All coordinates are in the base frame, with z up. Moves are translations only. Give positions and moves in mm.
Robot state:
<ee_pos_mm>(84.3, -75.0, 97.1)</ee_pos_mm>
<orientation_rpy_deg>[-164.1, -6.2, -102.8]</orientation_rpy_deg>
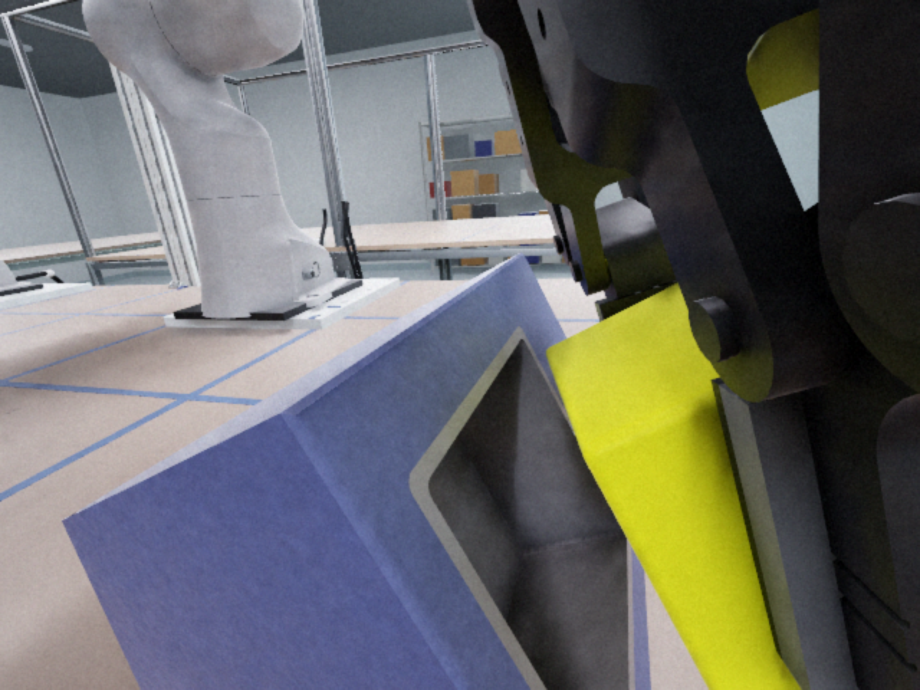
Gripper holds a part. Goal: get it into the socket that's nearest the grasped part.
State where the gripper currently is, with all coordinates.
(84.3, -75.0, 97.1)
